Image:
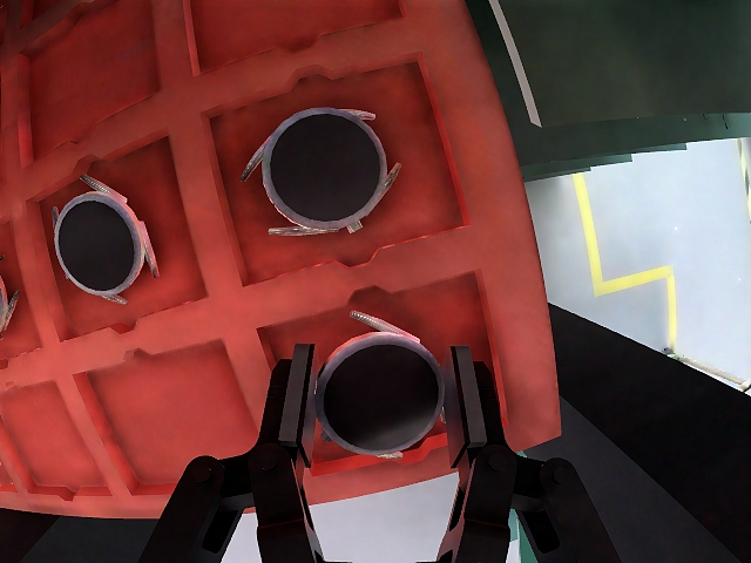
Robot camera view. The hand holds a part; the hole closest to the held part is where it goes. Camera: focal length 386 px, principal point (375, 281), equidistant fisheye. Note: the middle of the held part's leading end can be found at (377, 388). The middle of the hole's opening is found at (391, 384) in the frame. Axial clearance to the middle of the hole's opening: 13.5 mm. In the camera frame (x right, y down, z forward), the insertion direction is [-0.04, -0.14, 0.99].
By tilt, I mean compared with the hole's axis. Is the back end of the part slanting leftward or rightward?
It slants rightward.
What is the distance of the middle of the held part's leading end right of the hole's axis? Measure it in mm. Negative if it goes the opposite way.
-6
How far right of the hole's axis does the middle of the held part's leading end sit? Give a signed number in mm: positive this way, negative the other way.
-6
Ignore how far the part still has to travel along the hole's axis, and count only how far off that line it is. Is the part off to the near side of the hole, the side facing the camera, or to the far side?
near
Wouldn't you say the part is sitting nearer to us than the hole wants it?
Yes
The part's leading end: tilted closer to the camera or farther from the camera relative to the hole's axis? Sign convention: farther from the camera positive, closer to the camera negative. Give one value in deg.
0
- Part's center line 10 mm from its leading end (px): (382, 399)
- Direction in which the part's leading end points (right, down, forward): [-0.18, -0.12, 0.98]
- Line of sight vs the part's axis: 25°
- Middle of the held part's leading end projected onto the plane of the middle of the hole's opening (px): (375, 374)
